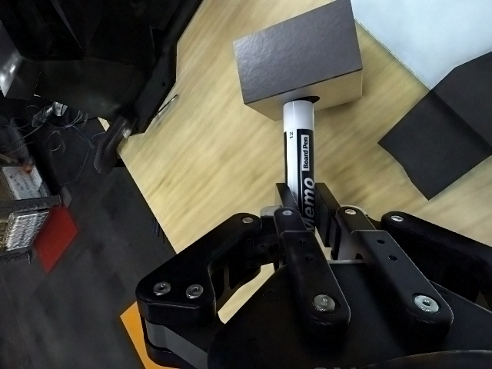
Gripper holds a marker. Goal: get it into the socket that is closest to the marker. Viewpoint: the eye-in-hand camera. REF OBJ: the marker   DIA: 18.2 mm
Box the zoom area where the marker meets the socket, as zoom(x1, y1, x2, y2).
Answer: zoom(210, 40, 380, 210)
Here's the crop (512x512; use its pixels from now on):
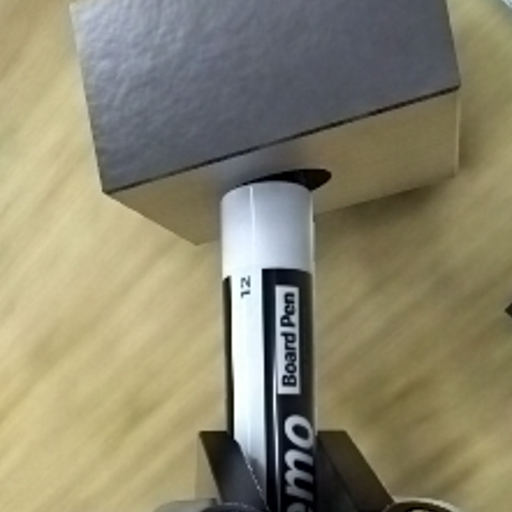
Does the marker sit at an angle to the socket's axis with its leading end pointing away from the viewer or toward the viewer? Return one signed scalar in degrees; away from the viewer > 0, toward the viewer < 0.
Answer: +7
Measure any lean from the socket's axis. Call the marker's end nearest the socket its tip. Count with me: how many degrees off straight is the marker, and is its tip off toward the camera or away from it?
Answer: 7 degrees, away from the camera.
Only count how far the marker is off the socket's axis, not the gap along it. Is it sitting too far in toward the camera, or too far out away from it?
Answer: Too far in toward the camera
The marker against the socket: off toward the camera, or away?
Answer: toward the camera
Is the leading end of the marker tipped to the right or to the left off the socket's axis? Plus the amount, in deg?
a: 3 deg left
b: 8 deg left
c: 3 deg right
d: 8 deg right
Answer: d
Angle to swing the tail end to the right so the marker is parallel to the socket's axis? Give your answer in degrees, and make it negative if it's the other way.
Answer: +8
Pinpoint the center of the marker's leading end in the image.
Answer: [265, 197]
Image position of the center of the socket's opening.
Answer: [275, 188]
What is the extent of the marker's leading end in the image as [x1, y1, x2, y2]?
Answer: [220, 179, 312, 213]
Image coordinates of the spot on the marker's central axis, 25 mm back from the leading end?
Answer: [268, 319]
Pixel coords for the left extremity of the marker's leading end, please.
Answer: [220, 201]
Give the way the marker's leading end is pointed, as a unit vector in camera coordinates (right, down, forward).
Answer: [0.00, -1.00, 0.10]
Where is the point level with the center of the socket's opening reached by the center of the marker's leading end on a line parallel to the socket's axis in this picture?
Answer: [263, 186]
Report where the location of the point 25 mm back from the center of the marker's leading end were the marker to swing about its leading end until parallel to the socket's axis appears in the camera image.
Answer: [287, 319]
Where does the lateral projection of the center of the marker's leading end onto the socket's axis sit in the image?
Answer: [277, 199]
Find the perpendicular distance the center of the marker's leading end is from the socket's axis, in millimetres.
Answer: 4.7
